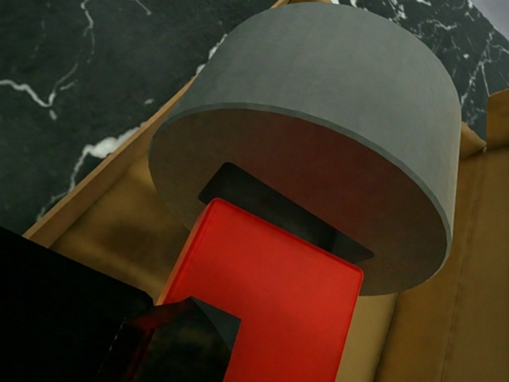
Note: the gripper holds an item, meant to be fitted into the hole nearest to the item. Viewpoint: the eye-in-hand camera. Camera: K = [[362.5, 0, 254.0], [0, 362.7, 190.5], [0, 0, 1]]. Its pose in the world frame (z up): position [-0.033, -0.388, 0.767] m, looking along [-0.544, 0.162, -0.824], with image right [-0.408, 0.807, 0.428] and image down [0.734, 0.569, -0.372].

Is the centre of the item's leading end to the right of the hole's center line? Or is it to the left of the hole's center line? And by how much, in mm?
0.5 mm right

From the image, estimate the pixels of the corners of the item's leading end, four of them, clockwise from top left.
(215, 193), (368, 270), (327, 275), (199, 212)

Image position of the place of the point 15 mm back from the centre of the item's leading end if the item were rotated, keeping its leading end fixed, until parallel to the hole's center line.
(248, 318)

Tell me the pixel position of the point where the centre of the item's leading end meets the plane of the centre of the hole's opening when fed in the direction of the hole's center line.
(286, 219)

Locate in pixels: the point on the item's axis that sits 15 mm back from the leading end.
(248, 321)

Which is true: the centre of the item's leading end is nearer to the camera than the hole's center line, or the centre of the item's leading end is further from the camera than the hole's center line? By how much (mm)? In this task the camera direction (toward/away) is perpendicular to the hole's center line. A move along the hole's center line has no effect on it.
2.7 mm nearer

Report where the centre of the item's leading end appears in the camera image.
(278, 239)

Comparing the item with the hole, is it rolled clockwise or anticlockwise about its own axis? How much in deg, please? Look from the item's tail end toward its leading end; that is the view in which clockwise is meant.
4° anticlockwise

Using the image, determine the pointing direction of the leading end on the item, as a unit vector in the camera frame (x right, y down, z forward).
[0.37, -0.85, 0.38]

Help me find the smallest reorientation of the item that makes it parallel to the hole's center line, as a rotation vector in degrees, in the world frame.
[1, -9, -4]

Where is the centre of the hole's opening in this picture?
(281, 225)

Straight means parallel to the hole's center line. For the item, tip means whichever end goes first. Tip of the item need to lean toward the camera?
No

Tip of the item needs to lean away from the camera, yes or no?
Yes

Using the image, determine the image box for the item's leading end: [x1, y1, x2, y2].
[199, 193, 368, 275]

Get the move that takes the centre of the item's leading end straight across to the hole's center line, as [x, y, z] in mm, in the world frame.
[0.0, 0.5, -2.7]
